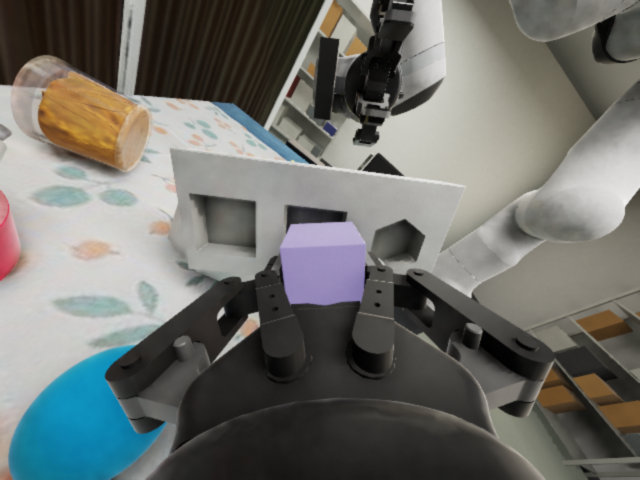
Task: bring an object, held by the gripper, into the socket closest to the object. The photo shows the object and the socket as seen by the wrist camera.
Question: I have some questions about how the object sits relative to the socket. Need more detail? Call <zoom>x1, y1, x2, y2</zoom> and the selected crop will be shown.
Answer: <zoom>240, 180, 400, 340</zoom>
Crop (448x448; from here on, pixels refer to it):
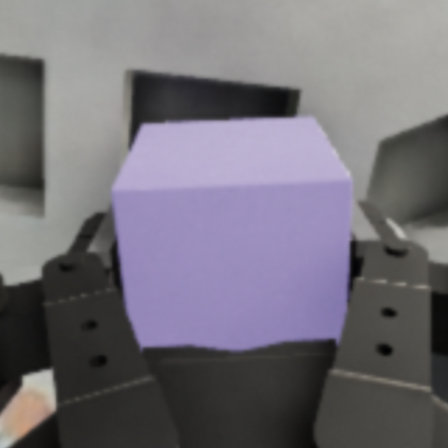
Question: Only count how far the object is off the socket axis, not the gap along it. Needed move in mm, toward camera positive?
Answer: 11.5 mm
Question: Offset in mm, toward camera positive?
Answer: -11.5 mm
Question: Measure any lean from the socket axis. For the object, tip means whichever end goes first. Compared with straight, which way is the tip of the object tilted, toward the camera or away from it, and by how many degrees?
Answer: Away from the camera, 2°
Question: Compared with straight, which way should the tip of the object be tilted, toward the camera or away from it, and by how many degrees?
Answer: Toward the camera, 2°
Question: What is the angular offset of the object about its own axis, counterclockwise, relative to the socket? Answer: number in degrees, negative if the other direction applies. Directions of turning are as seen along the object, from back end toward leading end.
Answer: 9
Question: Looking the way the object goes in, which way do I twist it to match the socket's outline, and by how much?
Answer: Clockwise, 9°
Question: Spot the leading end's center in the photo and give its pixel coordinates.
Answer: (231, 198)
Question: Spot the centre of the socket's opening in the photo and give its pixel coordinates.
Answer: (204, 160)
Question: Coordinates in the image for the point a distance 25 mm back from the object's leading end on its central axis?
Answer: (233, 236)
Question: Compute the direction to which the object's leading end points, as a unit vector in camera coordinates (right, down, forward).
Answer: [-0.01, -0.35, 0.94]
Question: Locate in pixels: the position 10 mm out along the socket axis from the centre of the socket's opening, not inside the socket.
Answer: (203, 173)
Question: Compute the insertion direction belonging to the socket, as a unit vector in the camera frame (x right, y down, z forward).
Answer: [-0.01, -0.39, 0.92]
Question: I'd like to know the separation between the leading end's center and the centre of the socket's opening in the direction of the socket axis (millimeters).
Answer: 2.5
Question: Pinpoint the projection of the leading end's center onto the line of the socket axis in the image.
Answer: (204, 163)
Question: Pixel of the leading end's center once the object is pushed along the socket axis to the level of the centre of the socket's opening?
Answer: (230, 194)
